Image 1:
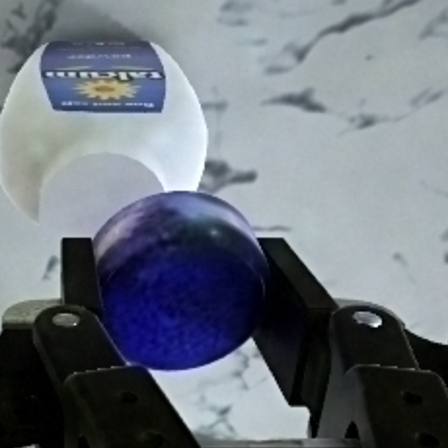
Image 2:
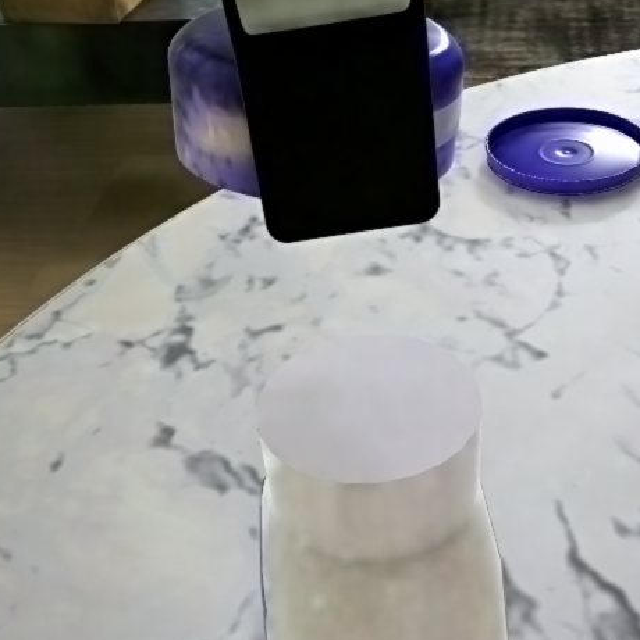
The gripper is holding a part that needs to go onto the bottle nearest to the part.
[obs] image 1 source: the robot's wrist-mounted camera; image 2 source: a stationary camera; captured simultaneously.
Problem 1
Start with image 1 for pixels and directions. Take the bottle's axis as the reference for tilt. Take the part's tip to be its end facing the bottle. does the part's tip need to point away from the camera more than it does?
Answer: yes
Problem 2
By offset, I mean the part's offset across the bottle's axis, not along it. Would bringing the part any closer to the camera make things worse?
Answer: Yes
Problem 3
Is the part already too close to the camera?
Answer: Yes
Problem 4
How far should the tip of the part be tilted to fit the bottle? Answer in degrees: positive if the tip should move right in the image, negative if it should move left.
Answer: +3°
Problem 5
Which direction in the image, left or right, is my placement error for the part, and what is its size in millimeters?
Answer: Right, 15.2 mm
